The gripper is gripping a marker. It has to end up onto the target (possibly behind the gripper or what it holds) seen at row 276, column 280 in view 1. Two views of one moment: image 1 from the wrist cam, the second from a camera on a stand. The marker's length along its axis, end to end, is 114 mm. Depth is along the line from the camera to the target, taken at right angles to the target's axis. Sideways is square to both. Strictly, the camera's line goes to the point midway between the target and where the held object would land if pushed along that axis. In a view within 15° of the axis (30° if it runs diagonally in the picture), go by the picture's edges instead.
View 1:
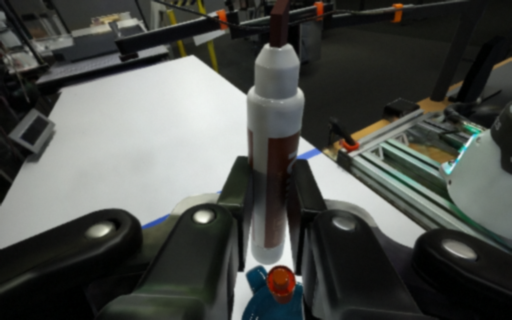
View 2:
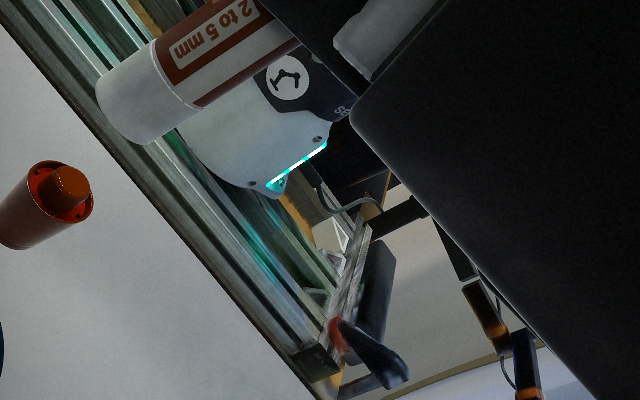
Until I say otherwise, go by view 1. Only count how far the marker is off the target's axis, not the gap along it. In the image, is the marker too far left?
Yes
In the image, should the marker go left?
No
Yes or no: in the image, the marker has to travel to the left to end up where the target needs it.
No
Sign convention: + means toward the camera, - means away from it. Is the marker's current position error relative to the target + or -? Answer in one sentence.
The error is -.
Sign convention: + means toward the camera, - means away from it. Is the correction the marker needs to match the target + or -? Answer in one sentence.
The correction is +.
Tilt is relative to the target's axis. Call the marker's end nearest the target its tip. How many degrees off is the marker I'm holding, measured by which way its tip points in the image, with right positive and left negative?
-7°
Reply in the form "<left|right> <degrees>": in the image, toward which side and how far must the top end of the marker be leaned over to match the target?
left 7
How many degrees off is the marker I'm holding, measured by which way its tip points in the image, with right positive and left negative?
-7°
